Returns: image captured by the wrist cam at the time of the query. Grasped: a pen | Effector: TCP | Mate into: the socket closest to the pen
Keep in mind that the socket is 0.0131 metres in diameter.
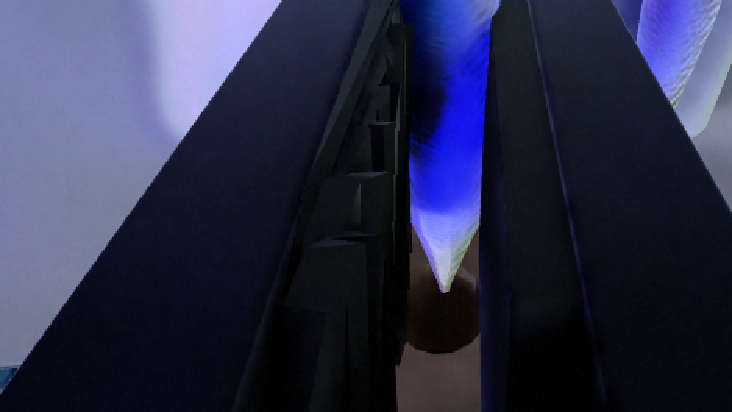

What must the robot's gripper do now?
It's lined up and straight, so guide it straight in.
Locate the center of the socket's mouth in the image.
(439, 306)
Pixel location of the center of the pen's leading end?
(444, 288)
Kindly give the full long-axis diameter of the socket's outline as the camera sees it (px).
98
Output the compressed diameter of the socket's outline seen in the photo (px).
90
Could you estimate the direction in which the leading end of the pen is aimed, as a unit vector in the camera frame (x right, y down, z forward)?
[0.01, 0.60, 0.80]
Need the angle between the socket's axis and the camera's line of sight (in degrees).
24
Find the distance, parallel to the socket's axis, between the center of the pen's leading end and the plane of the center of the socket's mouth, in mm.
9.3 mm
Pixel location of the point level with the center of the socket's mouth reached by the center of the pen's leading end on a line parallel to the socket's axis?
(445, 318)
